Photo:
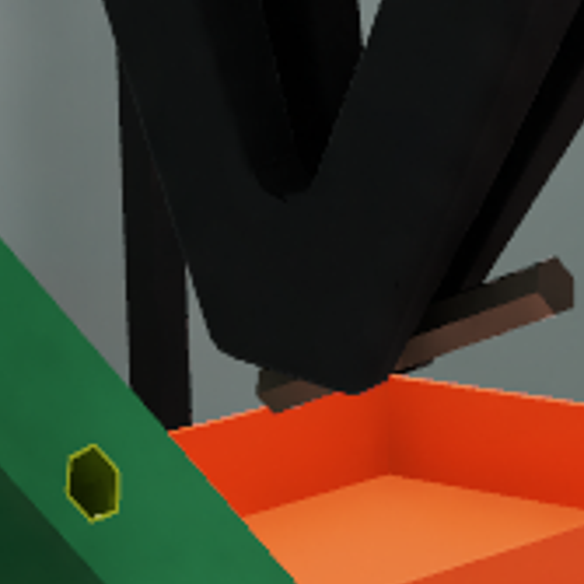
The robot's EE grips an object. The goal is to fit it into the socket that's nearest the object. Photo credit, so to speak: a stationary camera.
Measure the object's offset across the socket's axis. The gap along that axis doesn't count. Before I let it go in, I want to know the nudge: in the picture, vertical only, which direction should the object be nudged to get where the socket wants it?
Down
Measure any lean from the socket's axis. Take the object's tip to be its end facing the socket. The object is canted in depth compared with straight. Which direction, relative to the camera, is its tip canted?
Away from the camera
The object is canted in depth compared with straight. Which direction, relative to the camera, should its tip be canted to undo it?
Toward the camera
